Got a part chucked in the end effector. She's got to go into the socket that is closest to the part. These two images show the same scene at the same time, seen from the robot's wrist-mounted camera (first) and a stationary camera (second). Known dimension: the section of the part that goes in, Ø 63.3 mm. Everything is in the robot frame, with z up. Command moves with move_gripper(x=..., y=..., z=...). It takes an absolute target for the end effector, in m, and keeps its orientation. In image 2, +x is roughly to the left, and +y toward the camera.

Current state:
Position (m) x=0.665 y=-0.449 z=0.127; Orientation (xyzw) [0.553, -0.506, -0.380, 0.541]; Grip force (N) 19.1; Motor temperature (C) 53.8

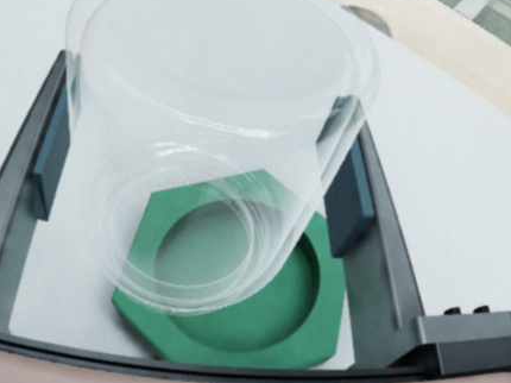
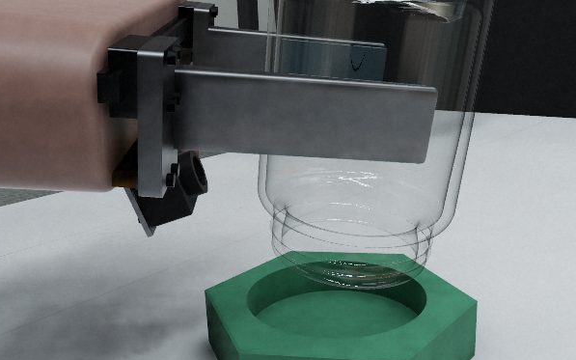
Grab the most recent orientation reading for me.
[0.553, -0.506, -0.380, 0.541]
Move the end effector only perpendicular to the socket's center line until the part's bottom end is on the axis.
move_gripper(x=0.667, y=-0.425, z=0.127)
